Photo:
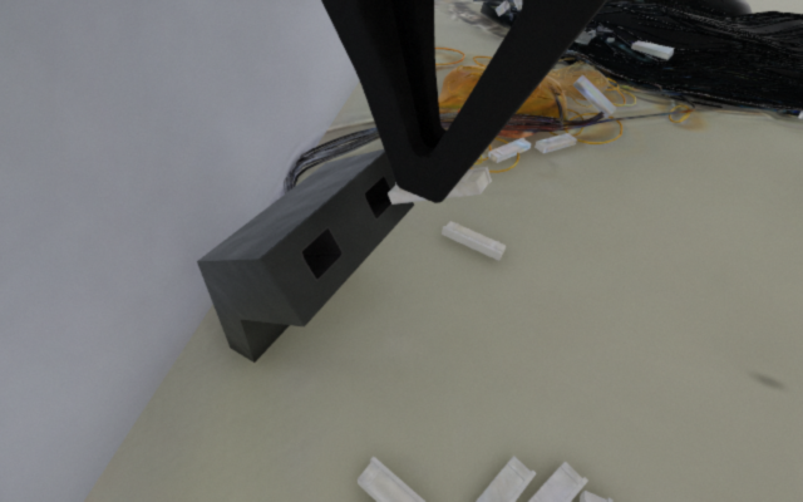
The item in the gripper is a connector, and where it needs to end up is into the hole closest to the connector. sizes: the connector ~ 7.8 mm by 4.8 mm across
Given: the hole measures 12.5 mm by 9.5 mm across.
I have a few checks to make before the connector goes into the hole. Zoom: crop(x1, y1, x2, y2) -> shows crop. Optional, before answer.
crop(290, 130, 460, 300)
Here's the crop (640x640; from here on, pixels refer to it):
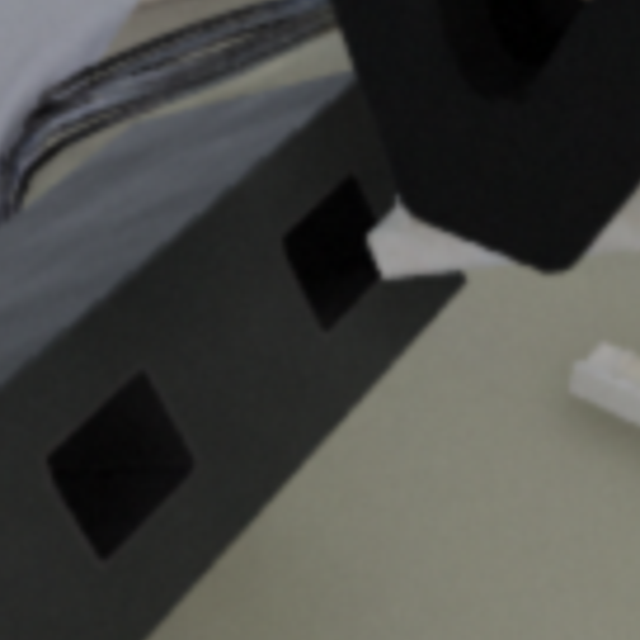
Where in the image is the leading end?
[389, 233]
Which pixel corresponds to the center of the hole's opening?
[338, 252]
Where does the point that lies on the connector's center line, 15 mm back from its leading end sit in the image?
[542, 213]
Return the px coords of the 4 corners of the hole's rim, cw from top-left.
[277, 241], [353, 170], [395, 262], [324, 335]
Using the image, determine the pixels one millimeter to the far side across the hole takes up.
7.3
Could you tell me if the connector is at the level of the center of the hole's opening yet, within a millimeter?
No
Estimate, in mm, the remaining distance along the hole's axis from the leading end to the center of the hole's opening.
9.1 mm
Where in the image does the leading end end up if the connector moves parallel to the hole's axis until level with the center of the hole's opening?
[309, 246]
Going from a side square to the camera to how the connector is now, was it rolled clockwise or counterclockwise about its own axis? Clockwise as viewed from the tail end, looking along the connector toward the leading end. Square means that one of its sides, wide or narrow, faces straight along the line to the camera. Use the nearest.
Counterclockwise
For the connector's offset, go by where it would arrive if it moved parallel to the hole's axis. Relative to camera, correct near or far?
Far
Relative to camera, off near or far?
Near
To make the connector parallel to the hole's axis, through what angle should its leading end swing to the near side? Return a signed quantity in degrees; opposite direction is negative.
-3
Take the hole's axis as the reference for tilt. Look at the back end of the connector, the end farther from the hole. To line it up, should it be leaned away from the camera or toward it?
Toward it
